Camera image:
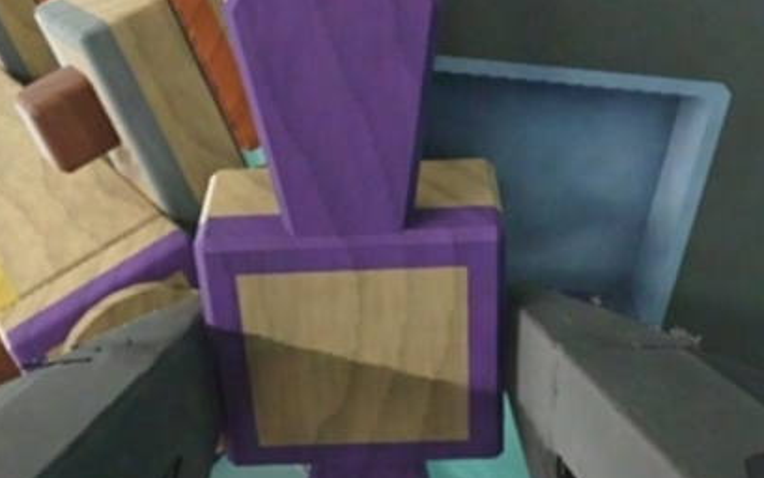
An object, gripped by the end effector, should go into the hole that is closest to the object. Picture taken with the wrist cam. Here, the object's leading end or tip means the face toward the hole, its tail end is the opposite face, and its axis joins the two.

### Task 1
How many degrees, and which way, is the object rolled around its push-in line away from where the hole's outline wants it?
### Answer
9° counterclockwise.
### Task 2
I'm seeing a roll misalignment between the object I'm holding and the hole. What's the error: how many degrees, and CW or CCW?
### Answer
9° CCW
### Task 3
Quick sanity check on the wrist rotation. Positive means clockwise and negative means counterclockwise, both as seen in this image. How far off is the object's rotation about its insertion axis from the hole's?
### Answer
-9°
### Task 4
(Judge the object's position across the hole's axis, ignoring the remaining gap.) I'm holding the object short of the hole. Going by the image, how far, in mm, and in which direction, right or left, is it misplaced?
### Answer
21.0 mm, left
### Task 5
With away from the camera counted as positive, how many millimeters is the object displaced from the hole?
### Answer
4.6 mm
